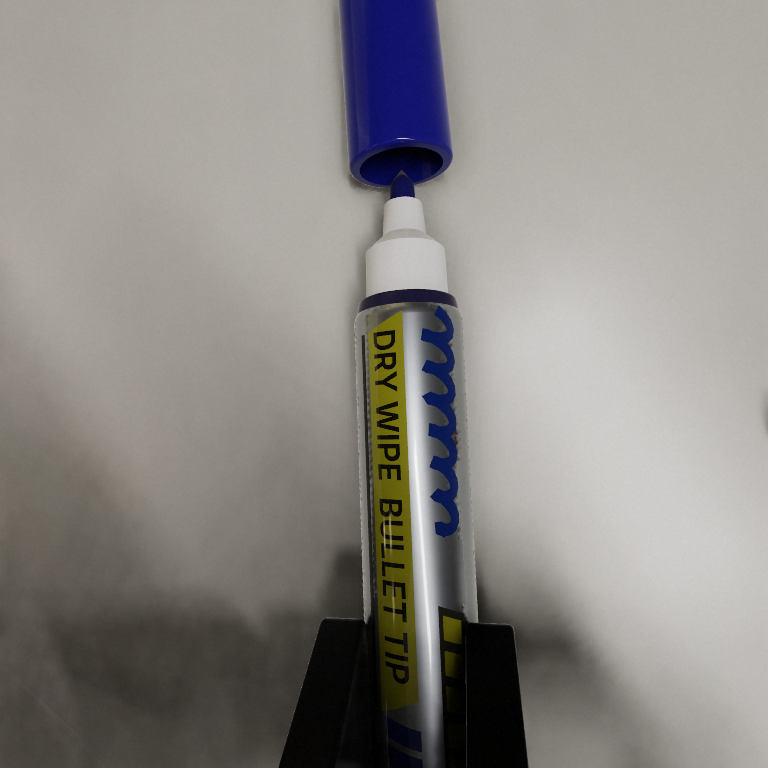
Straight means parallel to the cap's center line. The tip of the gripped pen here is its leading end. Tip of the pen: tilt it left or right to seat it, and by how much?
Left by 2°

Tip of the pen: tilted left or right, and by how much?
Right by 2°

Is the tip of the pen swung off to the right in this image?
Yes.

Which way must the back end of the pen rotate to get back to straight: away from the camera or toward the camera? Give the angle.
Away from the camera, 7°

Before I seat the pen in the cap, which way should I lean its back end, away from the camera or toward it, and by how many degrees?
Away from the camera, by 7 degrees.

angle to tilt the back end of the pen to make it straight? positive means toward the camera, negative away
-7°
